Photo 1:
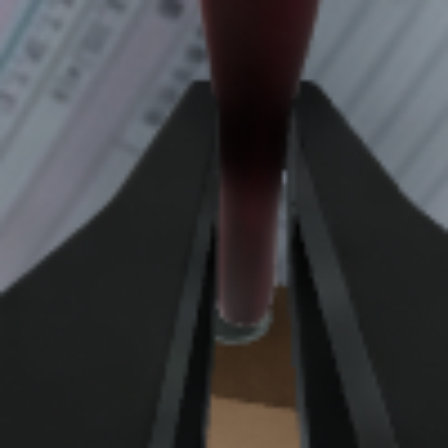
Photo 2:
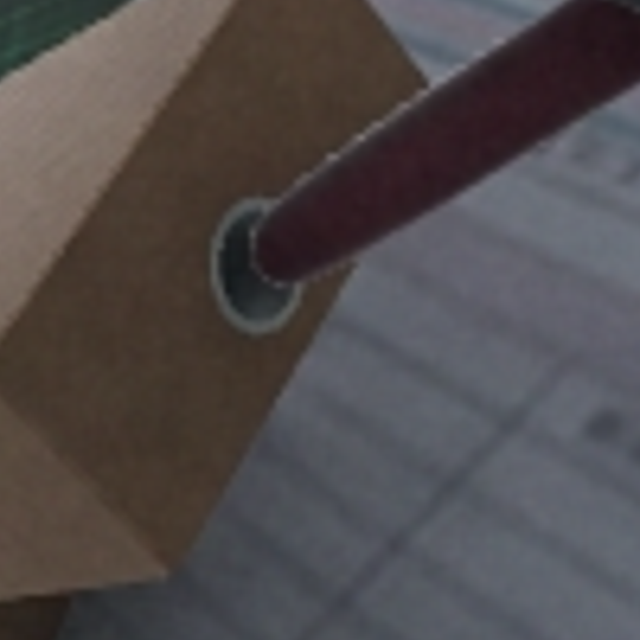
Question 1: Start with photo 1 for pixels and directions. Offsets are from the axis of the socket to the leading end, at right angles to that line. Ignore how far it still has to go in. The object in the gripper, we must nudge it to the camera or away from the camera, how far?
Away from the camera, 2.2 mm.

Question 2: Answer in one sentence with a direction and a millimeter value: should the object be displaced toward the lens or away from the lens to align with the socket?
It should be displaced 2.2 mm away from the lens.

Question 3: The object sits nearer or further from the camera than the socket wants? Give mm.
Nearer, 2.2 mm.

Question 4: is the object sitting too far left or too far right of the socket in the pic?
too far right

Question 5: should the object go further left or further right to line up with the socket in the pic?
further left

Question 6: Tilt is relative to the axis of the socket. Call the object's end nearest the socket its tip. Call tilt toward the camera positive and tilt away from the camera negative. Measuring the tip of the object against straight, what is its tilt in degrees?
-12.1°

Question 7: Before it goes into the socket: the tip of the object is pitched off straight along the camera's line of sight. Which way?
Away from the lens
